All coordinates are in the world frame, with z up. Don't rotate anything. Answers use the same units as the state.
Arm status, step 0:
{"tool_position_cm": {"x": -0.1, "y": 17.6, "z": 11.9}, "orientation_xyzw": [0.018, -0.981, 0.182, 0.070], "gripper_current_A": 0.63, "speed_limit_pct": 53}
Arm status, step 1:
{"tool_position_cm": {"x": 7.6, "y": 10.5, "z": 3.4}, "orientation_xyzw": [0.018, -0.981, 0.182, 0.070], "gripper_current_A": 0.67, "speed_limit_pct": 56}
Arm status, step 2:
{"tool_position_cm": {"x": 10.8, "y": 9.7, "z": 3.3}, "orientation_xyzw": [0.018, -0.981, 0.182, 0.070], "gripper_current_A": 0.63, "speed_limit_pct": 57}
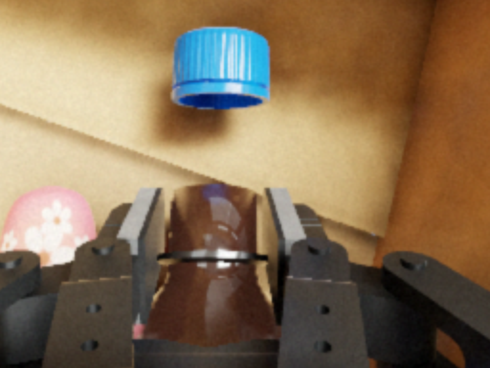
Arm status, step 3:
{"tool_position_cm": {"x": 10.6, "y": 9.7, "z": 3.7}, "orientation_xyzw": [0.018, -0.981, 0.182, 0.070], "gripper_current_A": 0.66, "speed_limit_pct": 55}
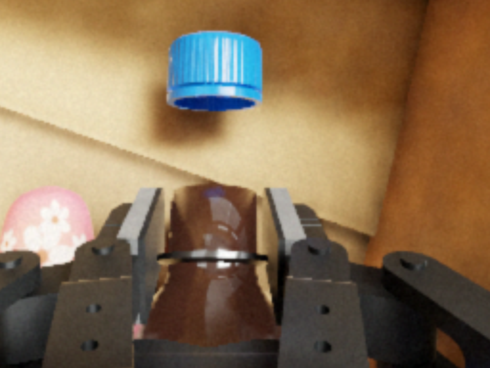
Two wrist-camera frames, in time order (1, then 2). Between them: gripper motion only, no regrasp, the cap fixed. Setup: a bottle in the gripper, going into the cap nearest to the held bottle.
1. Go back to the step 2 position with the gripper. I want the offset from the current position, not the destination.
{"x": 0.2, "y": 0.0, "z": -0.4}
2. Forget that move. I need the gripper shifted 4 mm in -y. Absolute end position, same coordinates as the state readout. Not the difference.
{"x": 10.6, "y": 9.3, "z": 3.7}
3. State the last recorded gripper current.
0.66 A
